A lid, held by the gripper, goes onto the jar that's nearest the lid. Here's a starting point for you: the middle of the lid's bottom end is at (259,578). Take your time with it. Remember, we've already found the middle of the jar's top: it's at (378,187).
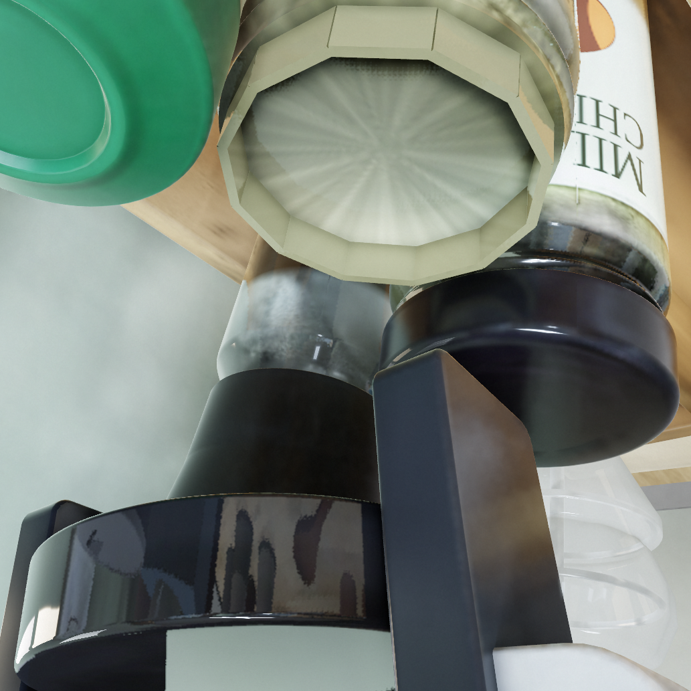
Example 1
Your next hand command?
Swing the lid's tail end 11° left and 4° farther from the camera, pivoting on its leading end. Move the lid 6 mm right and 10 mm closer to the camera. Then guide it straight on.
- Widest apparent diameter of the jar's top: 332 px
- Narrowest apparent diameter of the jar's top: 239 px
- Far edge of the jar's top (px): (357,283)
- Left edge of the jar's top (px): (217,160)
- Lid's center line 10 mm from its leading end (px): (258,672)
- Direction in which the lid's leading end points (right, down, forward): [-0.02, -0.85, 0.53]
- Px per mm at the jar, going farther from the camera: 5.4
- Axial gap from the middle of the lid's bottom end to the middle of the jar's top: 51 mm
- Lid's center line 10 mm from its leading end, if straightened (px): (240,671)
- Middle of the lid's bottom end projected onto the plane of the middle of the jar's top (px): (327,231)
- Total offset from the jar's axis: 12 mm
